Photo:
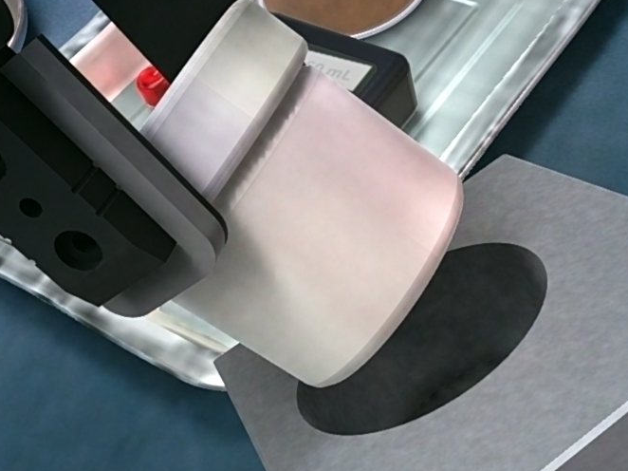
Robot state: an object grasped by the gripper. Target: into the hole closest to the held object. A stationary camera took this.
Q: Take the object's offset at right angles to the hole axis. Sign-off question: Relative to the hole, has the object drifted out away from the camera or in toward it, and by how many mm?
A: Out away from the camera, 3 mm
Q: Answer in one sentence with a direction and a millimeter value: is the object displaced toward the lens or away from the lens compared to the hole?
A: It is displaced 3 mm away from the lens.
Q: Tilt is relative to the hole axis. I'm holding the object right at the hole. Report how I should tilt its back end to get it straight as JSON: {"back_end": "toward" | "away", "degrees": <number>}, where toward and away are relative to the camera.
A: {"back_end": "toward", "degrees": 9}
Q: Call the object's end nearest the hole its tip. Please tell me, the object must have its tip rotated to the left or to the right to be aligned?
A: To the left.
